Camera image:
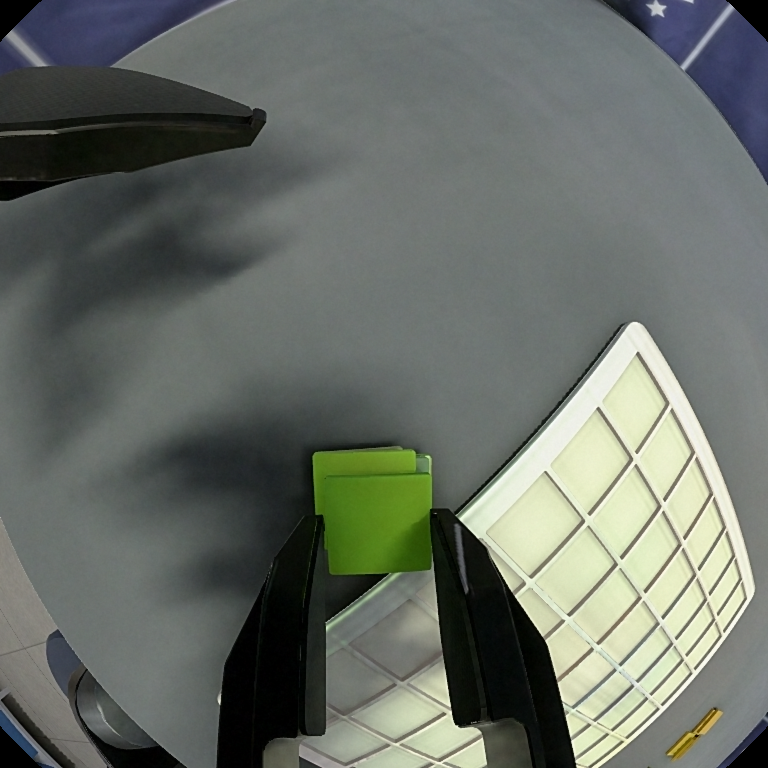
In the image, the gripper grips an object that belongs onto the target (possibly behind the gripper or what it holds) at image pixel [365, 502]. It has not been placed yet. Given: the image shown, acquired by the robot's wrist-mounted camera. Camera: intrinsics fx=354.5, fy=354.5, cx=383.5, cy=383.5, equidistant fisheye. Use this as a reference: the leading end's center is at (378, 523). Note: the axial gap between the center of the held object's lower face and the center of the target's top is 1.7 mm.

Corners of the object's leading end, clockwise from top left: (324, 474), (429, 471), (429, 565), (330, 569)
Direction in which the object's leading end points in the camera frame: [-0.07, 0.06, 1.00]
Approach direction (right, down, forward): [-0.07, 0.06, 1.00]
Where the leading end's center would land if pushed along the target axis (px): (378, 521)

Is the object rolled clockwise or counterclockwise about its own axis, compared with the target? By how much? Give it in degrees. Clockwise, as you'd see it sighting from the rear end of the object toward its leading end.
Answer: 0°

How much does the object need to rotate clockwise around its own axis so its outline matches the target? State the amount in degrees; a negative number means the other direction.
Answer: 0

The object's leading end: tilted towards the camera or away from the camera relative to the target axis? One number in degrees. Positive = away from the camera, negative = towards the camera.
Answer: 0

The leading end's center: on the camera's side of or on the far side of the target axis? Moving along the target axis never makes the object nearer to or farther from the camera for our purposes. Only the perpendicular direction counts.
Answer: Far side

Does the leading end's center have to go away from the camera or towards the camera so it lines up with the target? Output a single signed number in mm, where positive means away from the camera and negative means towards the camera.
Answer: -5.7
